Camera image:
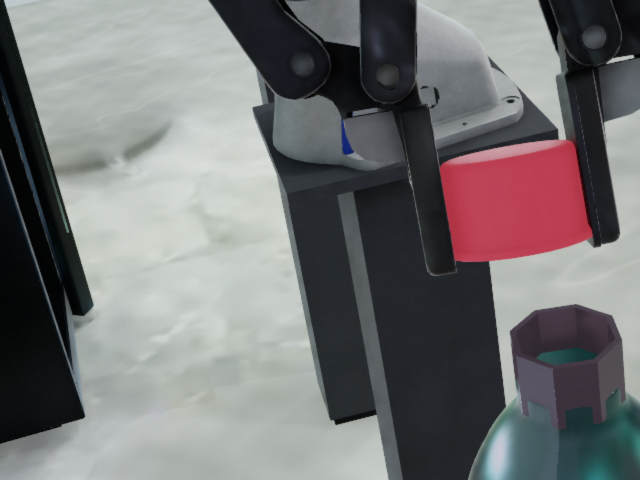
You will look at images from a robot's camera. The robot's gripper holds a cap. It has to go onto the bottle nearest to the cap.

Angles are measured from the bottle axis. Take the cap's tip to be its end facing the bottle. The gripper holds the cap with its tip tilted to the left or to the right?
The tip is tilted to the right.

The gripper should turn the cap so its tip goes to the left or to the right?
So the tip goes to the left.

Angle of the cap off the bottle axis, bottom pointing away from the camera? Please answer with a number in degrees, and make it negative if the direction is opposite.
-21

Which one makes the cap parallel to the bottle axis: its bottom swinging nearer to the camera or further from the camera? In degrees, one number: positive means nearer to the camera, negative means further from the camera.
-21
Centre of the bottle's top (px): (564, 334)
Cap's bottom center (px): (521, 244)
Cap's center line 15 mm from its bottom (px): (510, 178)
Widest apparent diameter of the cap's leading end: 150 px
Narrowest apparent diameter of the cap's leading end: 25 px
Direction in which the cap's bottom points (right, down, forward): [0.19, 0.97, 0.13]
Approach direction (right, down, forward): [0.16, 0.86, 0.48]
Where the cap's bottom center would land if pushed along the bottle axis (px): (530, 339)
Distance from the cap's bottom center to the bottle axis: 7.7 mm
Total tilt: 21°
